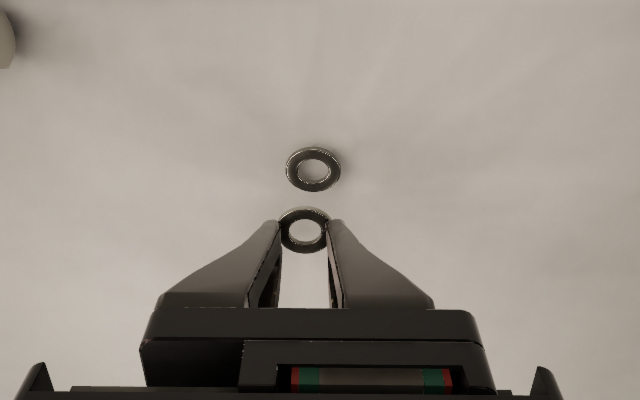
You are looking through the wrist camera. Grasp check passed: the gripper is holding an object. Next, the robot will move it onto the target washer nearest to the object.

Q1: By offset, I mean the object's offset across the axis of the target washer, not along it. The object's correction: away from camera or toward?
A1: Toward the camera.
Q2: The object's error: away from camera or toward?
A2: Away from the camera.
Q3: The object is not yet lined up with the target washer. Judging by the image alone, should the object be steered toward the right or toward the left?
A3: Toward the right
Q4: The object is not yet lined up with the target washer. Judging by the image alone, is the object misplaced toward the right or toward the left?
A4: Toward the left
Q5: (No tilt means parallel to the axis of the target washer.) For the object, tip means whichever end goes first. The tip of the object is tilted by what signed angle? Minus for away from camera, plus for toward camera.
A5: -6°
